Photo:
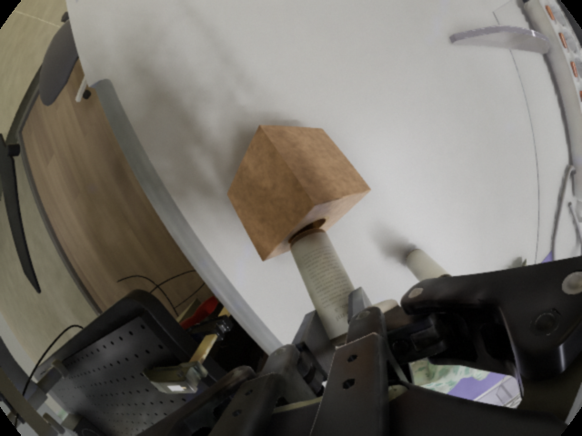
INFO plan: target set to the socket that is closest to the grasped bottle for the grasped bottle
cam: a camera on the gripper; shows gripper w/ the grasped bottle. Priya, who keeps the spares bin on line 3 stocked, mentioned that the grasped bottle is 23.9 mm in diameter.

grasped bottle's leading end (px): (307, 238)
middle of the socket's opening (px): (307, 231)
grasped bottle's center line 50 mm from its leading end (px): (342, 315)
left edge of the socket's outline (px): (288, 243)
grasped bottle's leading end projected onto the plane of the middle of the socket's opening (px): (303, 233)
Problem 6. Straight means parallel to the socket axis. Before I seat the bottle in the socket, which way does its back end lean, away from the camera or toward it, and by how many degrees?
Toward the camera, by 14 degrees.
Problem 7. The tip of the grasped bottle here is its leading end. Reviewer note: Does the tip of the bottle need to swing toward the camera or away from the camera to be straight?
The tip needs to swing 14° toward the camera.
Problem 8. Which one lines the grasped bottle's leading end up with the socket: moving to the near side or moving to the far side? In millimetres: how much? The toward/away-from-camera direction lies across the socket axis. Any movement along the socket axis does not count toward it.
Can't tell exactly from this view: somewhere between 9.0 mm to the near side and 3.0 mm to the far side. A closer look or another angle would help.
